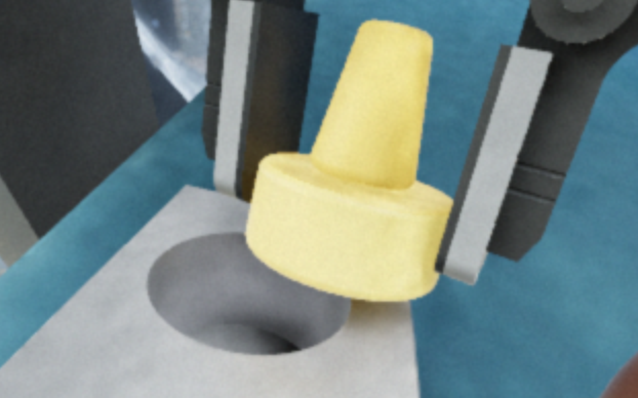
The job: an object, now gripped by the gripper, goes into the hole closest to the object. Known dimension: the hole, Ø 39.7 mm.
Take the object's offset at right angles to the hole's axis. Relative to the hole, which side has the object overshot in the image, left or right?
Right
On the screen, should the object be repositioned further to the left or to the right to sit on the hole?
It should be repositioned further to the left.
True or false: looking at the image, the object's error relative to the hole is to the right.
True
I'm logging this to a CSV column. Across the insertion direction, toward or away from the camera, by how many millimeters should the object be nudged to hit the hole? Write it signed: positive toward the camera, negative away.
5.8
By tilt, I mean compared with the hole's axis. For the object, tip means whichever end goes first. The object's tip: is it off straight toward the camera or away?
Toward, by 10°.
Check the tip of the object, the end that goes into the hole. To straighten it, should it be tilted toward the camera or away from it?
Away from it
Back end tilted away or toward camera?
away
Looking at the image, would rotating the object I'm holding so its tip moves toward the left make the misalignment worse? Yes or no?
Yes
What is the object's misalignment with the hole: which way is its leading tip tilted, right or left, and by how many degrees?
Left, 2 degrees
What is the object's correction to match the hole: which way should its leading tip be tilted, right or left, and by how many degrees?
Right, 2 degrees
